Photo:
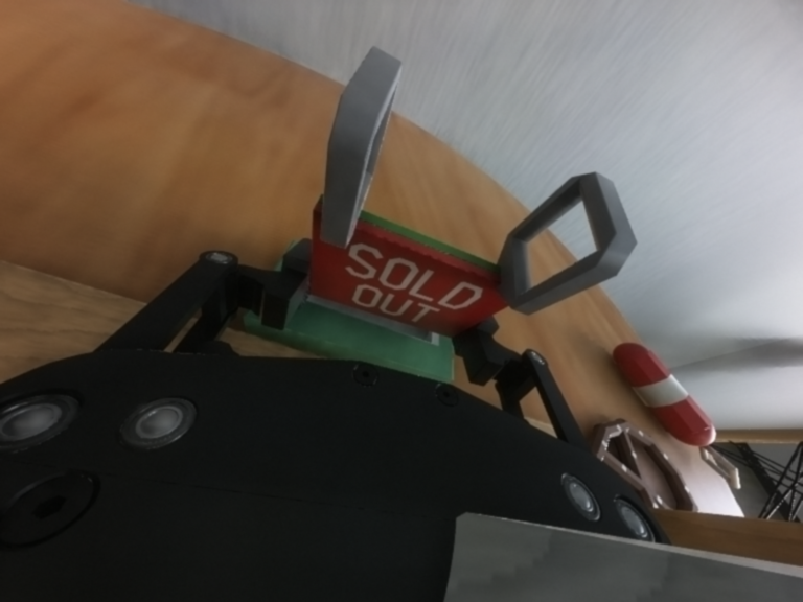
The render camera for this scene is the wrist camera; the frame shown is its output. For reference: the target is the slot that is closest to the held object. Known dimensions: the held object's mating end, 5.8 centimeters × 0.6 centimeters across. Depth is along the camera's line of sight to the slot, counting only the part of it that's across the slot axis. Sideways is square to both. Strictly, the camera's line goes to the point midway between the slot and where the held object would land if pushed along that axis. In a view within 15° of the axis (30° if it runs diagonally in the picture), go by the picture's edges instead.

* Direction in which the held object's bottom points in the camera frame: [-0.34, 0.41, 0.85]
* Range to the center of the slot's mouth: 10.2 cm
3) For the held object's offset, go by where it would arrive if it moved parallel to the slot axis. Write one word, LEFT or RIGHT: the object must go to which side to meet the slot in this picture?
LEFT
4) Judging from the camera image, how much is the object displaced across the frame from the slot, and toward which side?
4.6 mm toward the right
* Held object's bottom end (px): [386, 311]
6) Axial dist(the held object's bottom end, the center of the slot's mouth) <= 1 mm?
No
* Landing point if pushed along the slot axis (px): [379, 320]
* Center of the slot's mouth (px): [370, 314]
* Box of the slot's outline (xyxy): [296, 284, 432, 342]
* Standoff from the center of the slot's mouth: 8.3 mm
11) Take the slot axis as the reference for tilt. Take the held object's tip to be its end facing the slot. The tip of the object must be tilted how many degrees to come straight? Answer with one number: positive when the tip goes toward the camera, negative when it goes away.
+9°
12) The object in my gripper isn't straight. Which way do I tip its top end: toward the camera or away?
Away from the camera.
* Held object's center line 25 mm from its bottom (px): [409, 280]
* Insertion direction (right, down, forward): [-0.39, 0.53, 0.75]
